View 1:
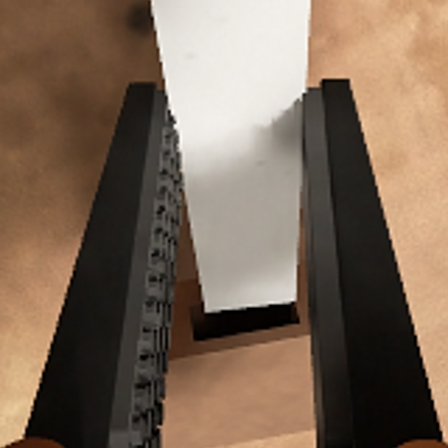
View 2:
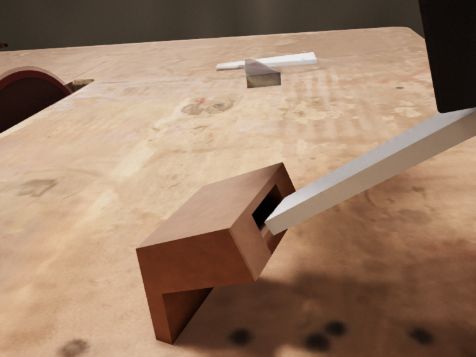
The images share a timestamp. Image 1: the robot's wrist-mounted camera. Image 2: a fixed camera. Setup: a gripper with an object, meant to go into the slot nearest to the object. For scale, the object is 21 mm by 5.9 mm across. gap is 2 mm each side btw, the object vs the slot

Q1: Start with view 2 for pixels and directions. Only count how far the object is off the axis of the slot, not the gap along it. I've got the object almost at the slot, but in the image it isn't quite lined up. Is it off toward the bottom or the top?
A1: bottom
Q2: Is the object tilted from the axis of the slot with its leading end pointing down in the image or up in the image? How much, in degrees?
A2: 13° down
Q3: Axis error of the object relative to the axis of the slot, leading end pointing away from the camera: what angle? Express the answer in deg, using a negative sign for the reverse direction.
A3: 5
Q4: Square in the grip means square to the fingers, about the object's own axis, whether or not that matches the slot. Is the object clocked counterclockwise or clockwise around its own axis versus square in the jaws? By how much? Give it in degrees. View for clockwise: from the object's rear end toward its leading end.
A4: 7° counterclockwise
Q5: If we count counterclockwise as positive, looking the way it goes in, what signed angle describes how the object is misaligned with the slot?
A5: -4°
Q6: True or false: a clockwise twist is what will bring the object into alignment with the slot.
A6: False
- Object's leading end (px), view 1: (248, 294)
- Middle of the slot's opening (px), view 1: (243, 314)
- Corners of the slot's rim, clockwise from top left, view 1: (188, 306), (291, 288), (300, 323), (194, 342)
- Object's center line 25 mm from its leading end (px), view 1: (246, 251)
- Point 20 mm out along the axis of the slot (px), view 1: (238, 263)
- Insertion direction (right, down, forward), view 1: [0.09, 0.71, 0.70]
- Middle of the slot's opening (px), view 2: (269, 209)
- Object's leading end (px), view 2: (279, 215)
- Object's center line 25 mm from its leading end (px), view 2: (334, 186)
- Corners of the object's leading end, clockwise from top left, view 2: (284, 197), (293, 209), (273, 235), (264, 222)
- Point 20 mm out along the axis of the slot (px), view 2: (317, 198)
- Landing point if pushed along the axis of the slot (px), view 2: (270, 217)
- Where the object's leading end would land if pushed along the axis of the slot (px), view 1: (249, 304)
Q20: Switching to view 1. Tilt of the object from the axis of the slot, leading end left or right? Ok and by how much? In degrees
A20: 0°
